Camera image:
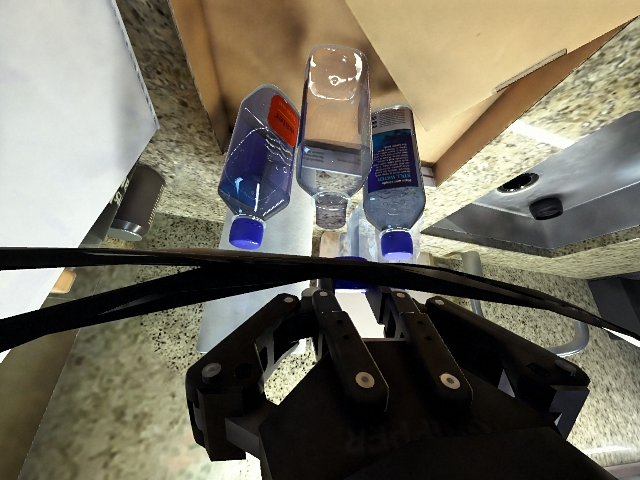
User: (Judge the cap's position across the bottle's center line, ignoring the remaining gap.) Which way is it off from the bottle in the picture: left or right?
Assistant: Right
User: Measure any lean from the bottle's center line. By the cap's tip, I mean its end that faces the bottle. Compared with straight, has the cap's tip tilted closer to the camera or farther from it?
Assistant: Closer to the camera.
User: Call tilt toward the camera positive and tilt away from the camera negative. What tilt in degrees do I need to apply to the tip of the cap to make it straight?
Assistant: -6°
